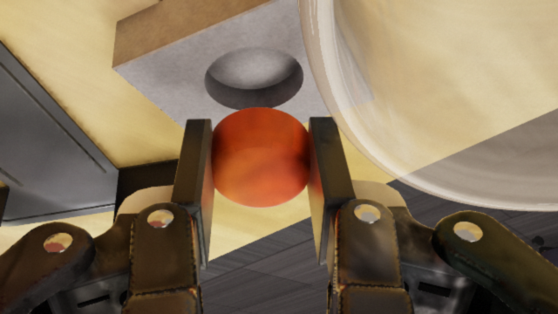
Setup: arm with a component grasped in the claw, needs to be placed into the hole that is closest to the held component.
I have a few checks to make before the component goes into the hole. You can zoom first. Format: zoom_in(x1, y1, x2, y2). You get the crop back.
zoom_in(120, 0, 370, 250)
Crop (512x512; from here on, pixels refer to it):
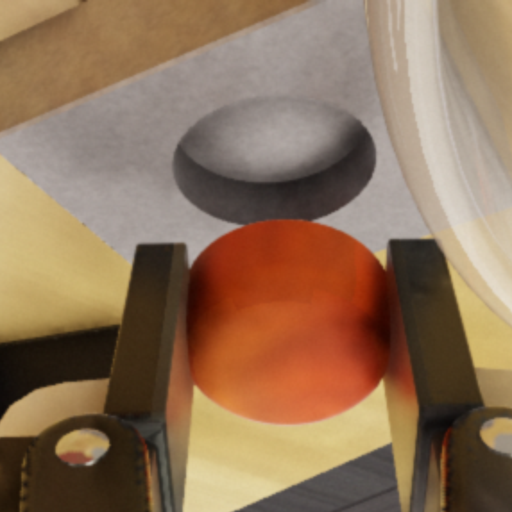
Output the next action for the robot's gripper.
Swing the component's rear end 4° right and 14° to the far side, pivoting on its leading end. Move the component 2.0 mm to the near side. Then push it straight in.
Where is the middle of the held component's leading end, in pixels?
(287, 296)
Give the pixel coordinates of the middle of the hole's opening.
(275, 166)
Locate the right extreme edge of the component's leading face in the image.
(391, 292)
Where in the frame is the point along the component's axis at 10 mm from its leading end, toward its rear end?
(286, 346)
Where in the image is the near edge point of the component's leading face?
(282, 216)
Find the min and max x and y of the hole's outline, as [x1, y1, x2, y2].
[172, 95, 376, 227]
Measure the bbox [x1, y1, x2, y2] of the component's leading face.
[184, 216, 390, 364]
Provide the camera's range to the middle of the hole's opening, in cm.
15.7 cm
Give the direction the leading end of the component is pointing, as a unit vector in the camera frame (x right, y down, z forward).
[-0.01, -0.71, 0.70]
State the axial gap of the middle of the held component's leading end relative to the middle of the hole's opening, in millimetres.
22.3
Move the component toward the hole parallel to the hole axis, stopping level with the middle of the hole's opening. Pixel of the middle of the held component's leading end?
(277, 175)
